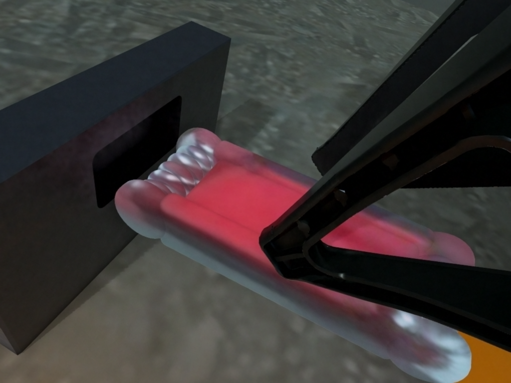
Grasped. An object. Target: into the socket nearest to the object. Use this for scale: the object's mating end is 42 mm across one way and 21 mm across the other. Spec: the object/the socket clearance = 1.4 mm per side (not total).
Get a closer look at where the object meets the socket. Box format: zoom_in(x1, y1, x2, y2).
zoom_in(10, 10, 320, 320)
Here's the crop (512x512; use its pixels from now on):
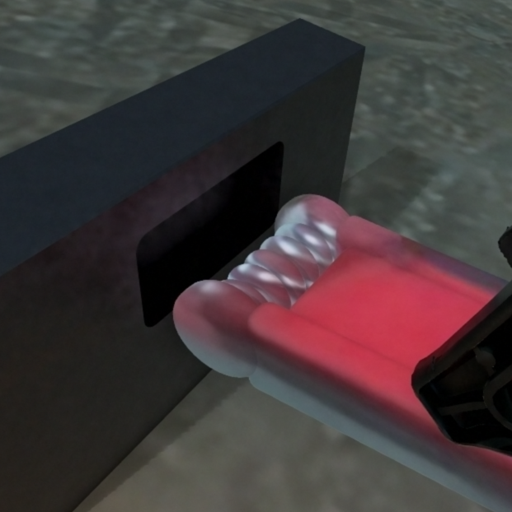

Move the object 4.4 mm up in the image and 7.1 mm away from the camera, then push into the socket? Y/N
No. That move goes the wrong way. Swing the object's back end 2 degrees down in the image and 3 degrees away from the camera, pivoting on its leading end. Shift the object 4.4 mm up in the image and 7.1 mm towards the camera. Then guide it straight in.
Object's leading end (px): [234, 260]
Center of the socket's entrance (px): [219, 229]
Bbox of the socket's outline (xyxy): [134, 136, 285, 333]
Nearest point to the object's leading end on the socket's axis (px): [230, 235]
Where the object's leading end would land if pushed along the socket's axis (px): [223, 255]
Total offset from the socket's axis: 8.4 mm
